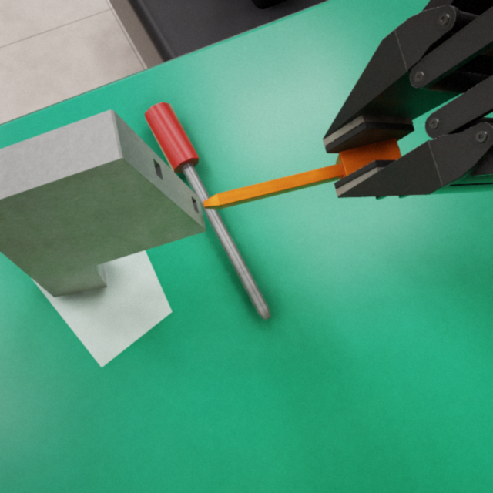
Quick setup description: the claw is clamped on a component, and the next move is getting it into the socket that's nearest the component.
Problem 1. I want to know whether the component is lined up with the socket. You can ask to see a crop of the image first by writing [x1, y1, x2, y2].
[160, 140, 280, 260]
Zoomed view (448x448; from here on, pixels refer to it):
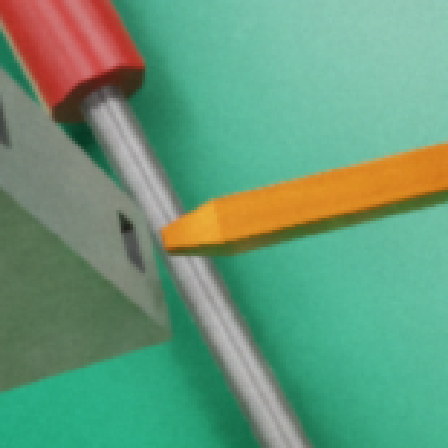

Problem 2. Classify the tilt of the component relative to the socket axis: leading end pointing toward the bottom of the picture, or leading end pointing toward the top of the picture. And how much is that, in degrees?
4° up

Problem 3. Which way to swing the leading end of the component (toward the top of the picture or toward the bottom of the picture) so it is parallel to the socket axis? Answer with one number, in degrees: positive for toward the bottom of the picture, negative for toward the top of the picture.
4

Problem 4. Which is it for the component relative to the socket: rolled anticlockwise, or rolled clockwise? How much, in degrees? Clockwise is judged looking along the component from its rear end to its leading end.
Hard to tell from this view: probably between 3° clockwise and 25° anticlockwise. A closer look or another angle would help.

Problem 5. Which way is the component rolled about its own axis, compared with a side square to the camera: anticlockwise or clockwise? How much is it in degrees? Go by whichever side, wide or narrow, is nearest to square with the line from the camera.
Can't tell exactly from this view: probably between 23° clockwise and 5° anticlockwise. A closer look or another angle would help.

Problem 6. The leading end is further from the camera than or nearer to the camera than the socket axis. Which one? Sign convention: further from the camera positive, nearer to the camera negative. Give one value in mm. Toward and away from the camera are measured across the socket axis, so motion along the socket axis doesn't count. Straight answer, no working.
2
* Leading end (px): [163, 242]
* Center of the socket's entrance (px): [131, 242]
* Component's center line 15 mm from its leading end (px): [305, 207]
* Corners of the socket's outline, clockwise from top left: [116, 207], [133, 225], [145, 276], [128, 259]
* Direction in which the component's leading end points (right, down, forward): [-0.97, 0.24, 0.01]
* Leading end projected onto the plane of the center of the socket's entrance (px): [137, 250]
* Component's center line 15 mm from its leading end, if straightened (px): [302, 198]
